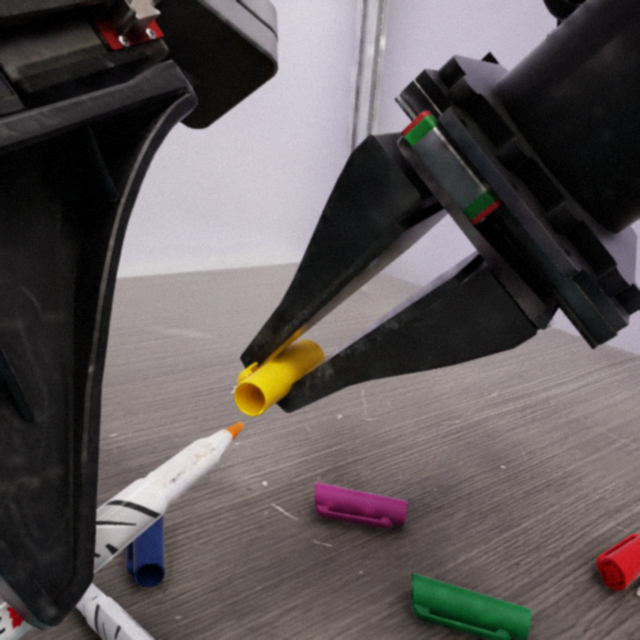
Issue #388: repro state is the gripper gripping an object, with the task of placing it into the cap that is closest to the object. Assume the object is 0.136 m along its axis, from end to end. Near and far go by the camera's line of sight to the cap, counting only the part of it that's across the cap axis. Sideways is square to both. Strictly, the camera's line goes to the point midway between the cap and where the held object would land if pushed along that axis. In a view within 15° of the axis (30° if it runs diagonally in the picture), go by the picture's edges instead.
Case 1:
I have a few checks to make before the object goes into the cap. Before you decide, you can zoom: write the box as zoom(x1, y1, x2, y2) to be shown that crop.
zoom(160, 370, 310, 520)
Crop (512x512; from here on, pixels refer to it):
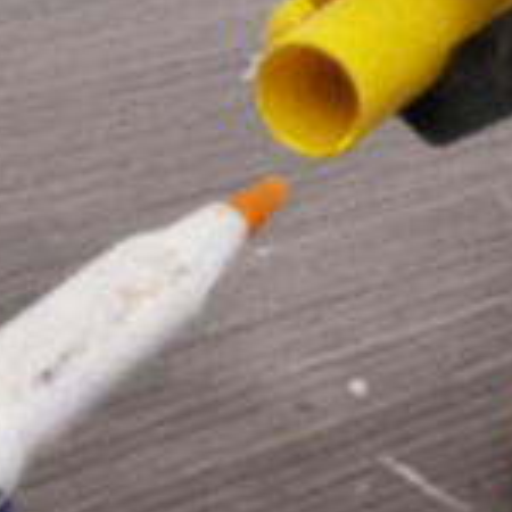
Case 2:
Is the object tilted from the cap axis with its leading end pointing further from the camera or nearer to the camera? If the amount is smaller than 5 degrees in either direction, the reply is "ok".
nearer
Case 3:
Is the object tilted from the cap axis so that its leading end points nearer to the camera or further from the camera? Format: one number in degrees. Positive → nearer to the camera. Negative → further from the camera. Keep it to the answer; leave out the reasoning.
+8
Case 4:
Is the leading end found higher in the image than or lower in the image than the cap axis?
lower
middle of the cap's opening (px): (307, 99)
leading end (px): (280, 184)
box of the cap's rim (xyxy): [259, 48, 356, 150]
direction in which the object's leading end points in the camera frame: [0.48, -0.33, 0.81]
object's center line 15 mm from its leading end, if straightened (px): (181, 265)
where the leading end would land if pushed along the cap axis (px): (330, 144)
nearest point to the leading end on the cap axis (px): (256, 138)
